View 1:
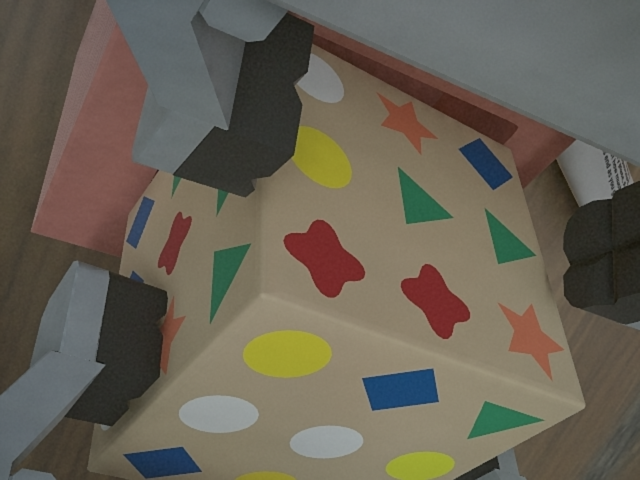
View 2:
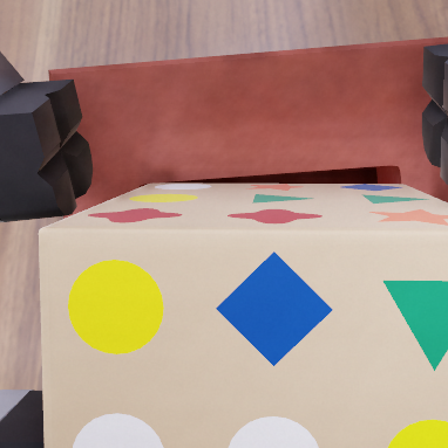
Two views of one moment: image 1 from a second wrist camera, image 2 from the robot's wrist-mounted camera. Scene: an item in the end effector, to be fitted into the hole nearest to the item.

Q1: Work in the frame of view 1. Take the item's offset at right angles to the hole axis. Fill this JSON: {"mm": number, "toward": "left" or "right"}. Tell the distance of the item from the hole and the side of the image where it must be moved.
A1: {"mm": 1, "toward": "right"}
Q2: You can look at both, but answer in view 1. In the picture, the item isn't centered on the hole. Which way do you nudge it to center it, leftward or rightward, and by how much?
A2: Rightward, 1 mm
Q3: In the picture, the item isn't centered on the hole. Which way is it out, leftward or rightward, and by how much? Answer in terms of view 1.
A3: Leftward, 1 mm
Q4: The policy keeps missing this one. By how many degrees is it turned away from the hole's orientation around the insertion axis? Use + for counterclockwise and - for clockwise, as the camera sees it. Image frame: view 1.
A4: -4°
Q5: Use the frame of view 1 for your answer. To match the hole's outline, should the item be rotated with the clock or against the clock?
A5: against
